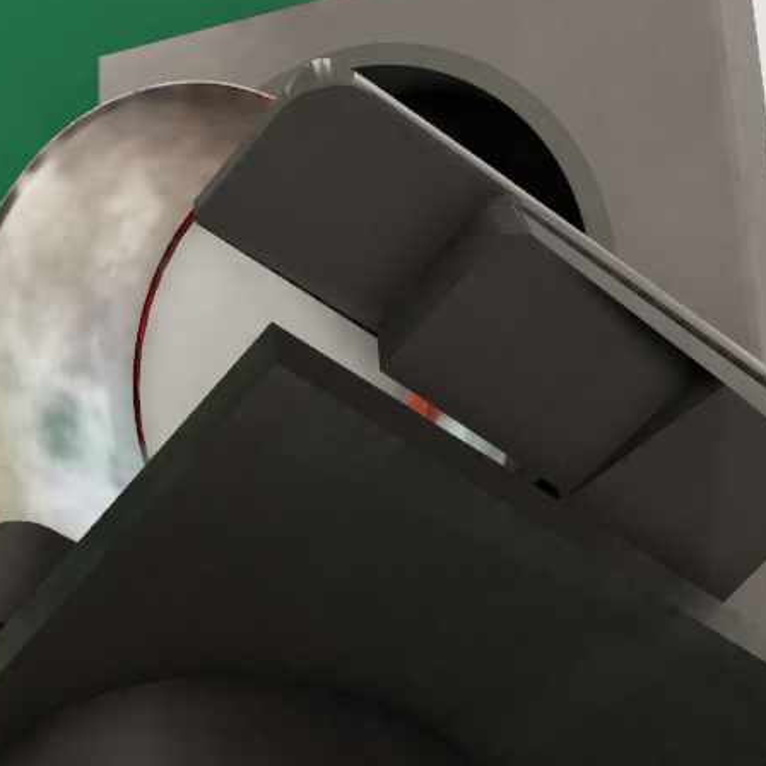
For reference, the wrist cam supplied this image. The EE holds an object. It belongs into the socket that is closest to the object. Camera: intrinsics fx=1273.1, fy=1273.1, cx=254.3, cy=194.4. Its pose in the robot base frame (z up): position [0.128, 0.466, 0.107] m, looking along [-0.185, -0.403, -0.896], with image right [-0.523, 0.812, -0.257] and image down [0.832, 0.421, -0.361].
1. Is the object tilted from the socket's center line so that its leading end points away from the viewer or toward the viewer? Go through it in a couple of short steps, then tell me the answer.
Leading end at [308, 365]
30 mm back along its center line: [193, 348]
If it were straight, that would be at [212, 350]
The difference has a component of 19.9 px away from the viewer
At about 5.2 px/mm, that's 19.9 / 5.2 = 3.8 mm
Its rear end leans asin(3.8 / 30) = 7° that way, so its leading end points toward the viewer
Answer: Toward
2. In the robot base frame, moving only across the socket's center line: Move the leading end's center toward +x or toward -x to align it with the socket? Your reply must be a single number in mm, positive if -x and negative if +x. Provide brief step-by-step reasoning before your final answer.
Move toward the bottom of the picture ≈ -14.9 mm, along [0.93, 0.28, -0.22]
Move away from the viewer ≈ -3.1 mm, along [0.22, -0.94, -0.25]
x: -14.9 × 0.93 + -3.1 × 0.22 = -14.5 mm
Answer: 14.5
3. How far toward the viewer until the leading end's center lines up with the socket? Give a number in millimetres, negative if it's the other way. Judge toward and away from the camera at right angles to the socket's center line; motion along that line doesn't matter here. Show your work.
Leading end at [308, 365], socket at [358, 290]
Gap along the axis ≈ 6.6 mm
Pushed straight in, it lands at [327, 368]
Its miss has a component of 15.1 px away from the viewer
Scale that way ≈ 4.87 px/mm
Offset = 15.1 / 4.87 = 3.1 mm
Answer: 3.1
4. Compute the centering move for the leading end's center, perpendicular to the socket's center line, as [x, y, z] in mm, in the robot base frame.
[-14.6, -1.3, 4.1]
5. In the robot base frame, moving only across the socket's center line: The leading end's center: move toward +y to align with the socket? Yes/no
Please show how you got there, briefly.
Move toward the bottom of the picture ≈ -14.9 mm, along [0.93, 0.28, -0.22]
Move away from the viewer ≈ -3.1 mm, along [0.22, -0.94, -0.25]
y: -14.9 × 0.28 + -3.1 × -0.94 = -1.3 mm
Answer: No
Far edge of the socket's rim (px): [172, 255]
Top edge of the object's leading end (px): [354, 130]
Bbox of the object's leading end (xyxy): [137, 136, 525, 614]
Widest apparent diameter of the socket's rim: 469 px
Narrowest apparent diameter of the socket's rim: 420 px
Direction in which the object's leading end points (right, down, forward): [0.64, 0.19, 0.75]
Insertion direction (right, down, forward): [0.54, 0.19, 0.82]
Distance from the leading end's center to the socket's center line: 15.2 mm
